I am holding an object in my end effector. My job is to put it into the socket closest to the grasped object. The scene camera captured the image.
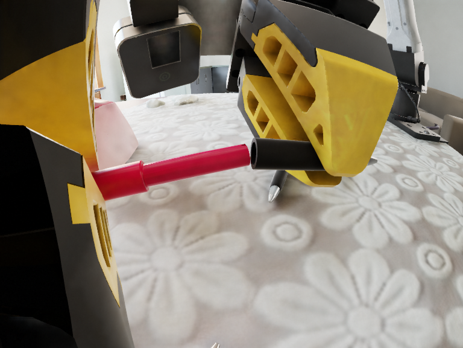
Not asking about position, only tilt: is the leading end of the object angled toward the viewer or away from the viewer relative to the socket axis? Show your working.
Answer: If it were straight, the object would be seen about 79° from end-on
It's seen about 75° from end-on
Its rear end leans 79 - 75 = 4° toward the viewer, so its leading end points away from the viewer
Answer: away

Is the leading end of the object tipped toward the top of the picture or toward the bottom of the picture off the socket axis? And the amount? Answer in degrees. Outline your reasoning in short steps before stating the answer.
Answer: Leading end at (246, 154)
50 mm back along its center line: (104, 185)
If it were straight, that would be at (105, 152)
The difference has a component of 31.8 px toward the bottom of the picture
At about 2.9 px/mm, that's 31.8 / 2.9 = 11.0 mm
Its rear end leans asin(11.0 / 50) = 13° that way, so its leading end points toward the top of the picture
Answer: 13° up

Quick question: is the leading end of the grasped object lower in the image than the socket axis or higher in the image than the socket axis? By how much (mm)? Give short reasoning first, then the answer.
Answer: Leading end at (246, 154), socket at (253, 153)
Gap along the axis ≈ 1.9 mm
Pushed straight in, it lands at (252, 154)
Its miss has a component of 1.4 px toward the bottom of the picture
Scale that way ≈ 2.97 px/mm
Offset = 1.4 / 2.97 = 0.5 mm
Answer: 0.5 mm lower
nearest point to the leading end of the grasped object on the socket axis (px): (247, 153)
